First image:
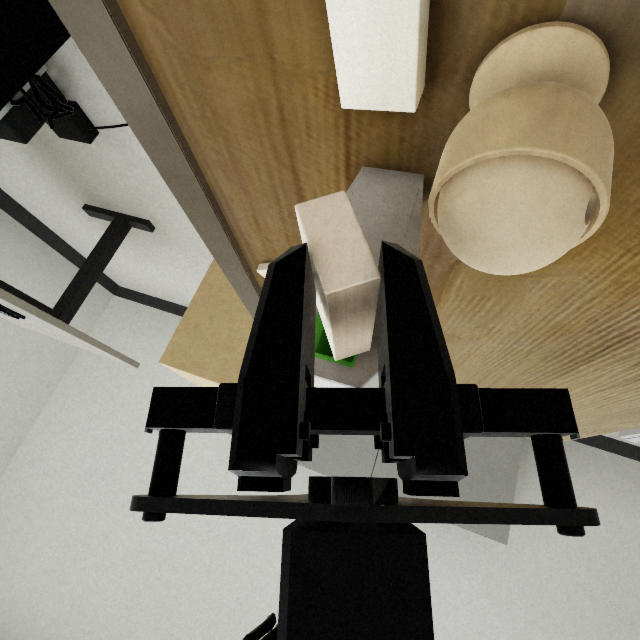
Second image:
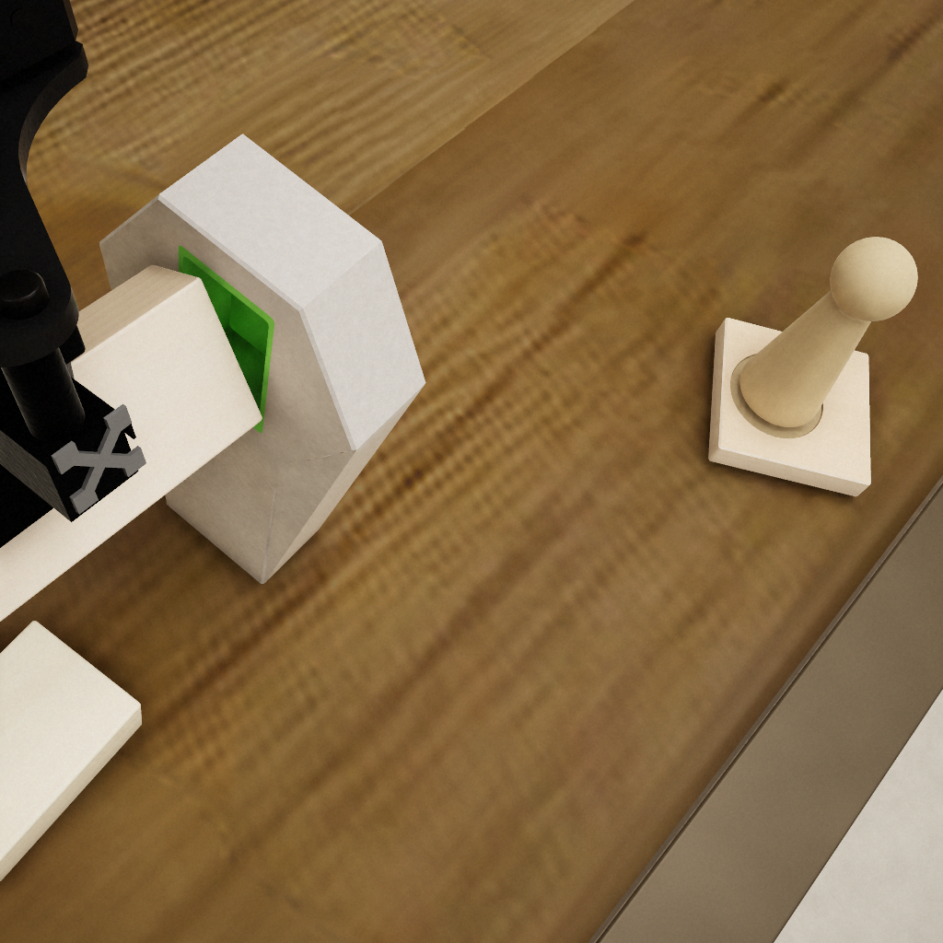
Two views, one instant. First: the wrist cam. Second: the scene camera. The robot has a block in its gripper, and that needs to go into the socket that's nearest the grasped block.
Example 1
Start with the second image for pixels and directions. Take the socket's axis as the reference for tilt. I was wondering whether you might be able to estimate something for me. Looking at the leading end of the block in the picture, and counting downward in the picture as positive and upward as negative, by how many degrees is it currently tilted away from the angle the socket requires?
+4°
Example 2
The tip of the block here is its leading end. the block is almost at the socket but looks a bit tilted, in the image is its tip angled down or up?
its tip is angled down.
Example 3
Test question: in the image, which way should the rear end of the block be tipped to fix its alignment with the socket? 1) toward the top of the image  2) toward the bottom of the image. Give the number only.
2
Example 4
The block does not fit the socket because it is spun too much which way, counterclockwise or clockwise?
counterclockwise
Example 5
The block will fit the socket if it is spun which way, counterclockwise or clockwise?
clockwise
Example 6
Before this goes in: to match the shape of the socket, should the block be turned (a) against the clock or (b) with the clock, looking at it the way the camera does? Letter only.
b
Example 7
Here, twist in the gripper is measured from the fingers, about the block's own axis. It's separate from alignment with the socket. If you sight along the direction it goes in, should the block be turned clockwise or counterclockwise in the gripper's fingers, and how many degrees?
Clockwise, 18 degrees
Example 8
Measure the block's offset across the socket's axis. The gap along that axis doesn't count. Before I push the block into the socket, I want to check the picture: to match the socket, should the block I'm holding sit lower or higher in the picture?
lower
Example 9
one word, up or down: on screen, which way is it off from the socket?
up
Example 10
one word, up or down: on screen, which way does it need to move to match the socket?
down
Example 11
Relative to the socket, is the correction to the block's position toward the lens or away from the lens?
Away from the lens
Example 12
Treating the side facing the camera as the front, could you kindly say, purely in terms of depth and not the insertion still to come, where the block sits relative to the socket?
In front of it
